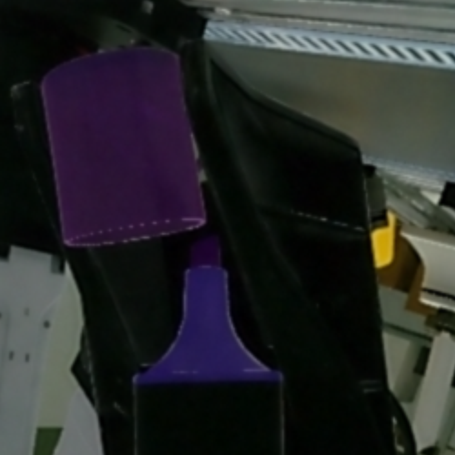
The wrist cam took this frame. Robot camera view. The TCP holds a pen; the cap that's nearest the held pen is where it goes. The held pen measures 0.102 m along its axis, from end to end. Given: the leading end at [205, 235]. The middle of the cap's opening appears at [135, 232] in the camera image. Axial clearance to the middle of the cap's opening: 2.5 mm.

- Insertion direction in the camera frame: [-0.15, -0.99, -0.07]
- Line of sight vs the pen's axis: 77°
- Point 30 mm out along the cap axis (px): [158, 391]
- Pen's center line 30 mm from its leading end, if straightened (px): [228, 394]
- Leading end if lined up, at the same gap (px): [137, 246]
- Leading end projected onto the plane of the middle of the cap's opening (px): [203, 221]
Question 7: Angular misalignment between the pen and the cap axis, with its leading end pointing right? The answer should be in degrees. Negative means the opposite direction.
7
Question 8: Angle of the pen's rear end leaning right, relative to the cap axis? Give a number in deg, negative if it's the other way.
-7
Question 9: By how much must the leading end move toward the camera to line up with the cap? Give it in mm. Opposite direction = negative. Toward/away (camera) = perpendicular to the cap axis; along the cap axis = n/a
-0.9
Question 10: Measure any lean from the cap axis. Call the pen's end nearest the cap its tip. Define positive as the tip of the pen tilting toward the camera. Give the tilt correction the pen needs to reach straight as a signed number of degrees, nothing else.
5
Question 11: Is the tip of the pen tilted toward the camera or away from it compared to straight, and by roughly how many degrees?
Away from the camera, 5°
